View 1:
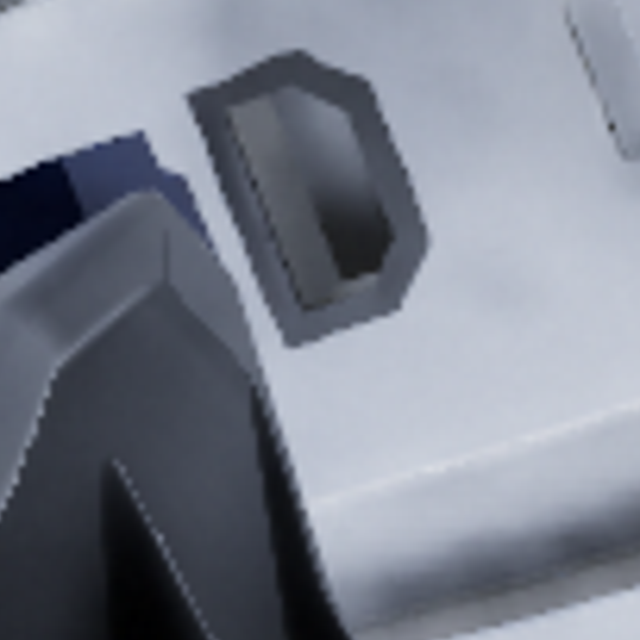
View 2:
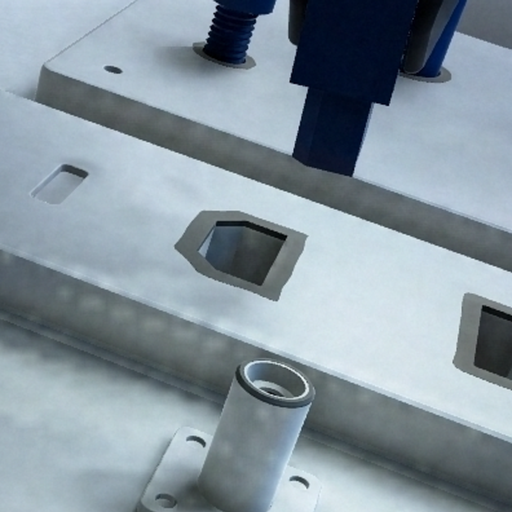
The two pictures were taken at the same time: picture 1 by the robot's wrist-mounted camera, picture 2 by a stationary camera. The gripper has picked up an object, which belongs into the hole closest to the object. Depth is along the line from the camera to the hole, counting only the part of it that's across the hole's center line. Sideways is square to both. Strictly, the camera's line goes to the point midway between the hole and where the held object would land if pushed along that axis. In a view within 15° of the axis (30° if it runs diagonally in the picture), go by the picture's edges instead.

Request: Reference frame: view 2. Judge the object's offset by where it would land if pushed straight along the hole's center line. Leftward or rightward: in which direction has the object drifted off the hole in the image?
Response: Rightward
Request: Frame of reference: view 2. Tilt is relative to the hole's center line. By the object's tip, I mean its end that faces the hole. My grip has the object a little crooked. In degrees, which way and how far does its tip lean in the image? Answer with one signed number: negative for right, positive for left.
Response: -5°
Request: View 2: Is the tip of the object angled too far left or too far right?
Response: Too far right
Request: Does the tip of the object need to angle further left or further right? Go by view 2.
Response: Further left
